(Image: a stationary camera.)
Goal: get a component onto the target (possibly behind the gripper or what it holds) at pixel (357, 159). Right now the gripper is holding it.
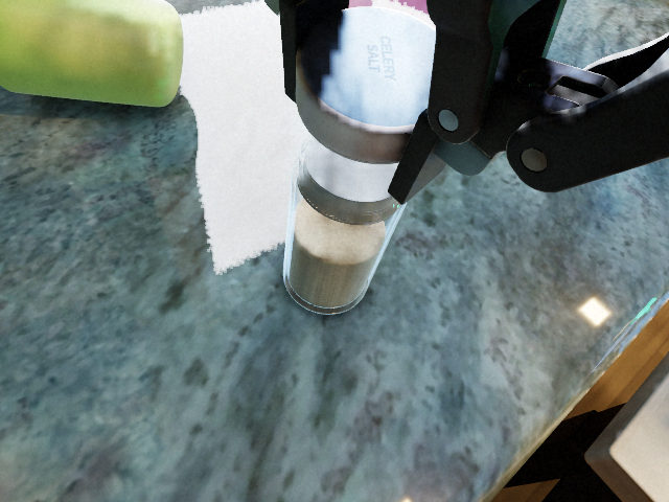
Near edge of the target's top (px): (345, 201)
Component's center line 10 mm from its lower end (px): (378, 76)
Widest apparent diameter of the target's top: 114 px
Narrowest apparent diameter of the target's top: 78 px
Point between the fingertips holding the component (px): (361, 138)
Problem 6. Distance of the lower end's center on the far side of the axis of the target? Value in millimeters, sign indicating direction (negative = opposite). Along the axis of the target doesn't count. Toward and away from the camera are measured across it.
-0.4
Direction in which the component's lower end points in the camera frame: [-0.09, 0.38, 0.92]
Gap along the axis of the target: 23.5 mm
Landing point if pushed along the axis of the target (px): (356, 160)
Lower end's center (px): (372, 102)
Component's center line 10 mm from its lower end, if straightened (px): (380, 71)
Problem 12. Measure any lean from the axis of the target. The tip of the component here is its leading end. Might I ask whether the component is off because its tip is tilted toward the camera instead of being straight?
No
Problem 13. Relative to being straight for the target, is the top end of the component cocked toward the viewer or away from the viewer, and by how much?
Toward the viewer, 12°
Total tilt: 12 degrees
